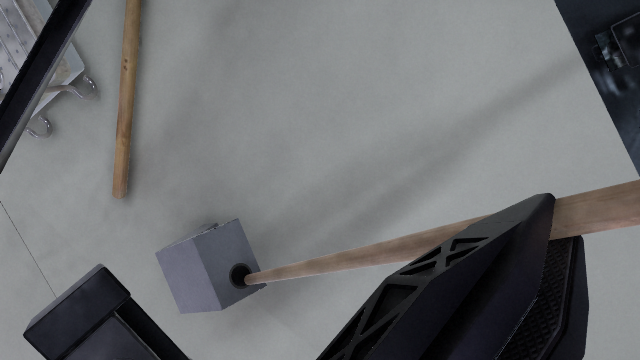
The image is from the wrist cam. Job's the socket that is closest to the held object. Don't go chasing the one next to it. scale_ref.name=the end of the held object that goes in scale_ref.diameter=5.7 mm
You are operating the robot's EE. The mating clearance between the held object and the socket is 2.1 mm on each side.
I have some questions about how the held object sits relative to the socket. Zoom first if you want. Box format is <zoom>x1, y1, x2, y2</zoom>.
<zoom>200, 220, 300, 320</zoom>
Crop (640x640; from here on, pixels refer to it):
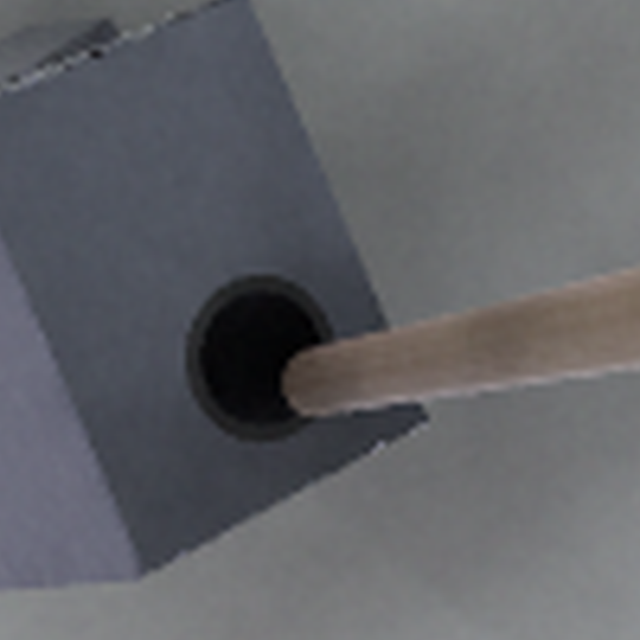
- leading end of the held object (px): [310, 382]
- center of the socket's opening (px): [262, 358]
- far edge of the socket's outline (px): [322, 346]
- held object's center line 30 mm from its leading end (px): [507, 343]
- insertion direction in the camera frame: [-0.55, 0.24, 0.80]
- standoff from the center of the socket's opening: 3.5 mm
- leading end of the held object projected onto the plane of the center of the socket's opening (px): [289, 386]
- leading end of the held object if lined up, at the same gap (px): [282, 353]

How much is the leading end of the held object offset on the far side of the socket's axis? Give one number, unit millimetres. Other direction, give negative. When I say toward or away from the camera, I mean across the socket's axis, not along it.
1.8

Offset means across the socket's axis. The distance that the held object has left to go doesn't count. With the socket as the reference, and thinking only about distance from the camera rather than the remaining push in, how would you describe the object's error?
Further from the camera than the target

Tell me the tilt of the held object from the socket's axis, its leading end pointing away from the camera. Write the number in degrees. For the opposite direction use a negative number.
0
